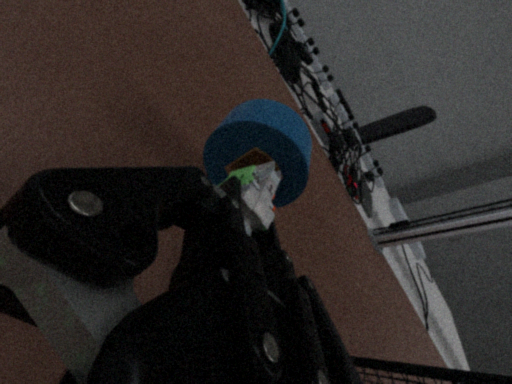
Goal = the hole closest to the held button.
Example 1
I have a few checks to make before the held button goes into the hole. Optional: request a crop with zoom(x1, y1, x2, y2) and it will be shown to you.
zoom(170, 100, 320, 250)
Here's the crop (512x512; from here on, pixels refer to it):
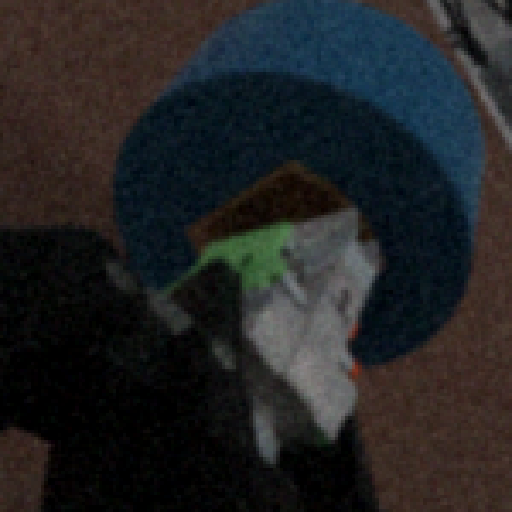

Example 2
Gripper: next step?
Swing the held button's back end 5.1 degrees to the right and 6.1 degrees nearer to the camera, pivoting on its leading end. Turn it 8.8 degrees anticlockwise, as seen from its back end. Shift the held button 4.9 mm to the left and 12.8 mm further from the camera. Then slide it straight in.

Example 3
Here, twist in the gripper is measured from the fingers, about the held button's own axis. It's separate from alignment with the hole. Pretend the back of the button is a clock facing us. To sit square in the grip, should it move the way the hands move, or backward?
It should move backward, 7.4°.

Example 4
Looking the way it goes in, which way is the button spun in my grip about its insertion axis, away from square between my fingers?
Clockwise

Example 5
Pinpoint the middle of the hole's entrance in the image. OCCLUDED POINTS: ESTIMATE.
[283, 248]

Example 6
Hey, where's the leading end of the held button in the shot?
[308, 240]

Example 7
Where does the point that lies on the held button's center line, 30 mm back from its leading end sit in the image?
[257, 333]

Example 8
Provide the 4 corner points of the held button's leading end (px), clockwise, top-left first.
[243, 238], [357, 205], [380, 242], [267, 270]

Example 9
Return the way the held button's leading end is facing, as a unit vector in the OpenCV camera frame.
[0.36, -0.70, 0.61]

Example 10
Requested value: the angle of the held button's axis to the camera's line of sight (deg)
46.3 degrees

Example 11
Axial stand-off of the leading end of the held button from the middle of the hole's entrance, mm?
8.6 mm

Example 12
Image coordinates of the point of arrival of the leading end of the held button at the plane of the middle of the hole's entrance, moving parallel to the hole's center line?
[317, 218]
